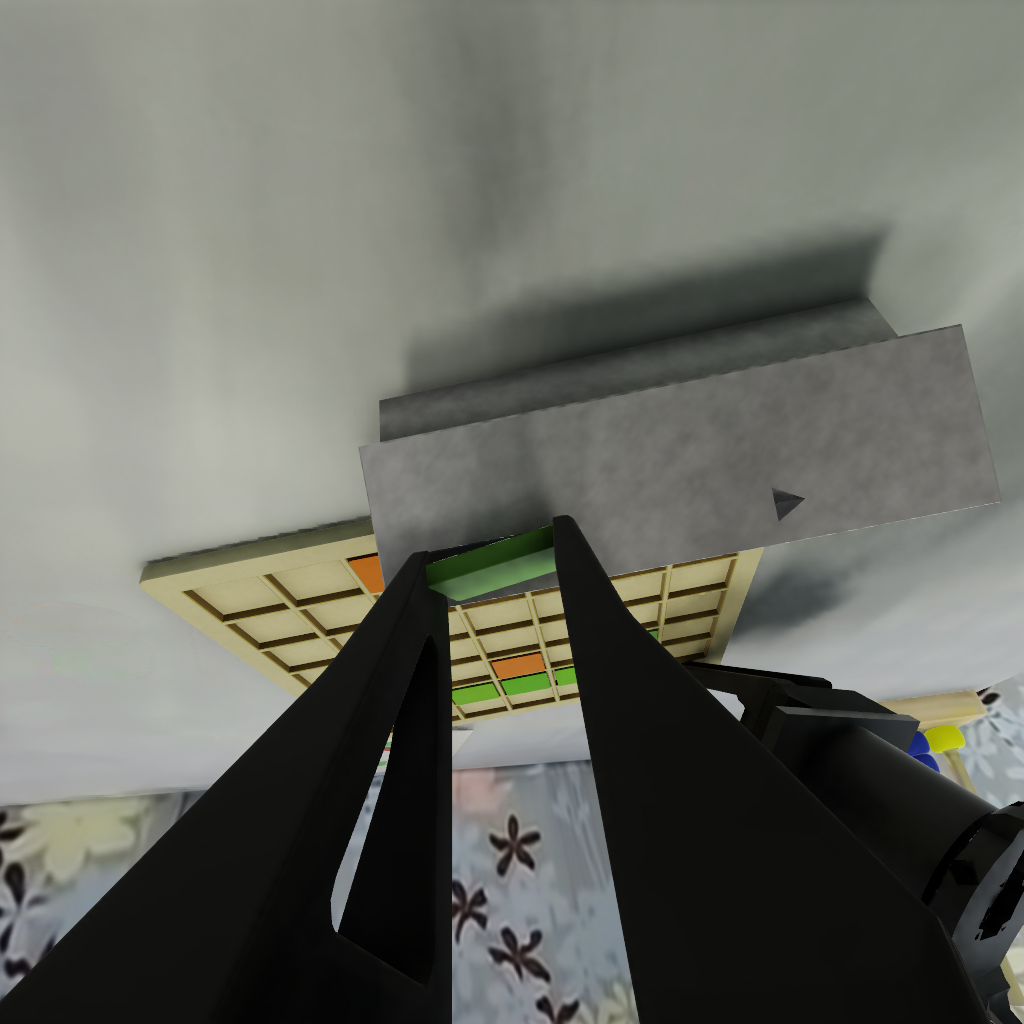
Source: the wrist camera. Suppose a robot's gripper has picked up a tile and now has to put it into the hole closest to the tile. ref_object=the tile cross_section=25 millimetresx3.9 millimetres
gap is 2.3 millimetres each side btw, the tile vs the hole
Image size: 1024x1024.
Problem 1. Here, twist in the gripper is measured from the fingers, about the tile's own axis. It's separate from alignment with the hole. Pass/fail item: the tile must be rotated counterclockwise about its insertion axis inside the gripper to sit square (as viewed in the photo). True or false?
False
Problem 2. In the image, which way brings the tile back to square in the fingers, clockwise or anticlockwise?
clockwise
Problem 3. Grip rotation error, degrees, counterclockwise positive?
+9°
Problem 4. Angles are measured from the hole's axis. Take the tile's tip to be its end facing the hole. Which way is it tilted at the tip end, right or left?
right
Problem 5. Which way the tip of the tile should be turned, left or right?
It should be turned to the left.
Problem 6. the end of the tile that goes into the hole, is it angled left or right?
right
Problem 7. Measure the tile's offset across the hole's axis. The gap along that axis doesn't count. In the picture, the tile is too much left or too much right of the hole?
Too much right
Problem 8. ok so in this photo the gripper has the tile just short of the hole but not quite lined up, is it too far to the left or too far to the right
too far to the right
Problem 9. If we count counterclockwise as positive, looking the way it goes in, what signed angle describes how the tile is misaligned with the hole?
7°
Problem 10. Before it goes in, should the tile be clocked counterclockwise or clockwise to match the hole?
clockwise
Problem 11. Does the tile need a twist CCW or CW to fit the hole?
It needs a 7° twist CW.
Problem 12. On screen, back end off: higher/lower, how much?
Higher, 12°
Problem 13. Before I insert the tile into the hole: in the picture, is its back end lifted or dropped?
Lifted
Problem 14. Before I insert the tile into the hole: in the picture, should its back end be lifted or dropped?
Dropped
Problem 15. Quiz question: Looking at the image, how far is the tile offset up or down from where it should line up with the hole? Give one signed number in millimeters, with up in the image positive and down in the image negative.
-3.0 mm
